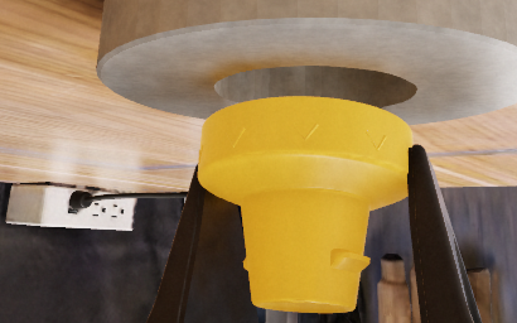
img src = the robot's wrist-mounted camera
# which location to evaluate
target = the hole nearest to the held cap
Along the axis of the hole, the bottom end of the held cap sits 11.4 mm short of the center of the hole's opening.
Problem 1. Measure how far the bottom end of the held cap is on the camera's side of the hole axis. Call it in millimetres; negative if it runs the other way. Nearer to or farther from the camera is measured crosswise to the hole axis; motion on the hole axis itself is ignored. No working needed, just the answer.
11
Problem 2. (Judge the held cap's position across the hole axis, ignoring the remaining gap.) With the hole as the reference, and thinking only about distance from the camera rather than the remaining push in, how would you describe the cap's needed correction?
Further from the camera
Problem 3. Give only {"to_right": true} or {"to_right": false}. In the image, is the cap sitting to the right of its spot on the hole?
{"to_right": false}
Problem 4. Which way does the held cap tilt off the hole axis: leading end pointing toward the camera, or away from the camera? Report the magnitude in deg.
Away, 10 deg
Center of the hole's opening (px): (314, 92)
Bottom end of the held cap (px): (305, 136)
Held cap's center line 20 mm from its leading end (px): (304, 243)
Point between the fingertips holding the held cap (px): (316, 164)
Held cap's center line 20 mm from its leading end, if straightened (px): (304, 245)
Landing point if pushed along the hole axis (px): (305, 79)
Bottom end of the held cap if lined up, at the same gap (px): (313, 145)
